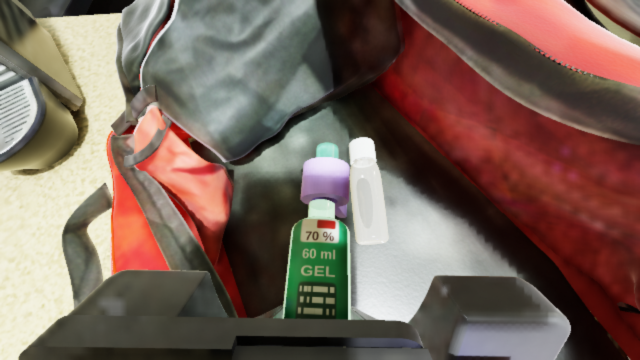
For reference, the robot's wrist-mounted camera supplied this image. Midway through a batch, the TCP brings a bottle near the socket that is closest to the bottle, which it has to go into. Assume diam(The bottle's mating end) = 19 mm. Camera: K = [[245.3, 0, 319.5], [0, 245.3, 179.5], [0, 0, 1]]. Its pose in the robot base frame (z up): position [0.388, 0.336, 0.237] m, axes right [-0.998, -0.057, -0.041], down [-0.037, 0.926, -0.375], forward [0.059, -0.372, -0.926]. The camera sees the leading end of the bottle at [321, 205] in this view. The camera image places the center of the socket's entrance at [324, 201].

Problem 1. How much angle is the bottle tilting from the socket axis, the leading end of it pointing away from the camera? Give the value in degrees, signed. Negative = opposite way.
9
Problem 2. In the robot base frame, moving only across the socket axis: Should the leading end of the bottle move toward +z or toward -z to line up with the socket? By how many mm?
Unclear from this view: somewhere between 9.0 mm -z and 2.0 mm +z. A closer look or another angle would help.
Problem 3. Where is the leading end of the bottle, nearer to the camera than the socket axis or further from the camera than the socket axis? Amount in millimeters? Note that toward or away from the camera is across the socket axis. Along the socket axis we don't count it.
Can't tell exactly from this view: probably between 6.0 mm nearer and 5.0 mm further. I'd look again from closer, or from another side.
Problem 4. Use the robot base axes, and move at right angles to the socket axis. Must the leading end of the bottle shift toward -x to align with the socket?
yes
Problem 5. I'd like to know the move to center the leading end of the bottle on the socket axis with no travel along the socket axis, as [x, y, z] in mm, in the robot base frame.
[-1.6, 0.0, -4.0]
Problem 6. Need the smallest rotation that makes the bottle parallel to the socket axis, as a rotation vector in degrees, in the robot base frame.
[-9, 0, -1]
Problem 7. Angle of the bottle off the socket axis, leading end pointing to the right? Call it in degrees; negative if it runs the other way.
0
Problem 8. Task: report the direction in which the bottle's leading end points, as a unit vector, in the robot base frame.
[0.02, -0.99, -0.16]
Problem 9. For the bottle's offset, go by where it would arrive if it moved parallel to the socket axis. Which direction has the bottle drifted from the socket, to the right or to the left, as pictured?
It has drifted to the left.
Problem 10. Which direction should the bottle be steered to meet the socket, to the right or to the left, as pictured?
It should be steered to the right.
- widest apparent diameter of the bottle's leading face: 26 px
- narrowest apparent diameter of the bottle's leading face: 11 px
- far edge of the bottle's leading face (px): [321, 210]
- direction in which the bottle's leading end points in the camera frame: [0.05, -0.86, 0.51]
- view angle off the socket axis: 73°
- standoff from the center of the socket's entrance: 4.3 mm
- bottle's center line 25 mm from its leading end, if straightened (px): [320, 239]
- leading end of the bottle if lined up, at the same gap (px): [324, 206]
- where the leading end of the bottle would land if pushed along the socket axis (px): [322, 199]
